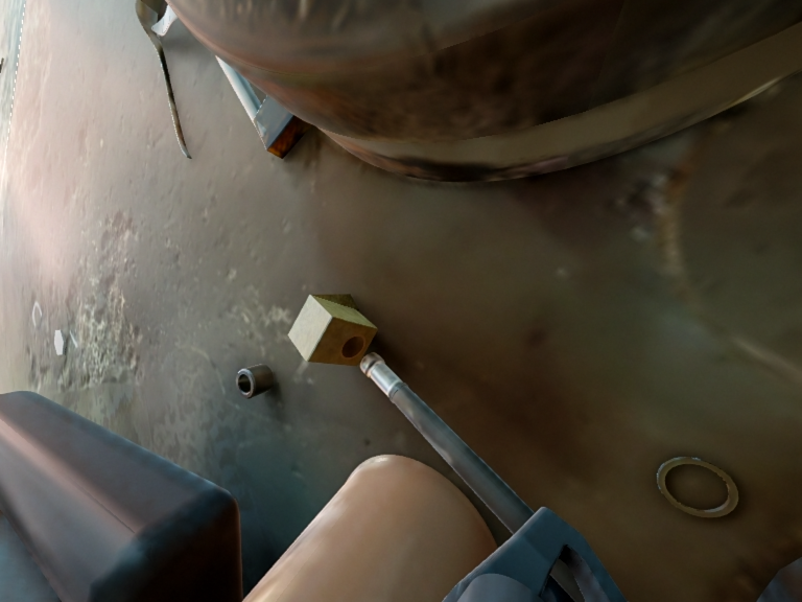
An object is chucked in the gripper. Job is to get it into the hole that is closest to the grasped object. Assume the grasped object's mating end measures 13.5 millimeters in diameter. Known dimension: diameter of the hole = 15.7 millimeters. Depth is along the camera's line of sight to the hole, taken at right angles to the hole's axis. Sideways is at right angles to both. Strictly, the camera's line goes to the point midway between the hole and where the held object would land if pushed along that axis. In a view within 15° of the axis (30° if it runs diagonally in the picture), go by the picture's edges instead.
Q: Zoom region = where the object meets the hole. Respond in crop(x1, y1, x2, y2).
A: crop(330, 320, 440, 430)
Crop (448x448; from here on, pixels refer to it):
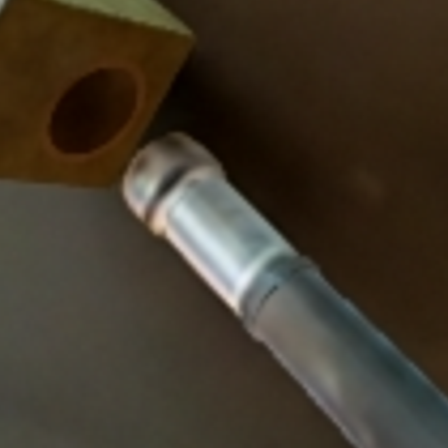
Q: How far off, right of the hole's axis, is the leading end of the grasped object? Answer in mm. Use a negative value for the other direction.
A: +0.9
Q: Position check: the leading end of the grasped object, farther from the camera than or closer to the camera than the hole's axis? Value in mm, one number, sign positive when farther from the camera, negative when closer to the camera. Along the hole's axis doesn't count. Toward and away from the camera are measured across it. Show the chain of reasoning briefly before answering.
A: Leading end at x=155, y=165, hole at x=94, y=111
Gap along the axis ≈ 9.9 mm
Pushed straight in, it lands at x=120, y=129
Its miss has a component of 30.7 px farther from the camera
Scale that way ≈ 4.13 px/mm
Offset = 30.7 / 4.13 = 7.4 mm
Final answer: +7.4
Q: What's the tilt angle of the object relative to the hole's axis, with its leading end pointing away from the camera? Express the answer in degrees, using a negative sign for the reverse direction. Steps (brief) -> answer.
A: Leading end at x=155, y=165
50 mm back along its center line: x=384, y=404
If it were straight, that would be at x=383, y=402
The difference has a component of 1.6 px farther from the camera
At about 2.99 px/mm, that's 1.6 / 2.99 = 0.5 mm
Its rear end leans asin(0.5 / 50) = 1° that way, so its leading end points closer to the camera
Final answer: -1
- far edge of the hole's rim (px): x=117, y=134
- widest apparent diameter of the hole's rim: 107 px
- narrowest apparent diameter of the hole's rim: 67 px
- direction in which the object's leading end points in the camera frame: [-0.64, -0.44, 0.63]
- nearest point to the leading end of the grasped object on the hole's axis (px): x=129, y=148
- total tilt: 1 degree
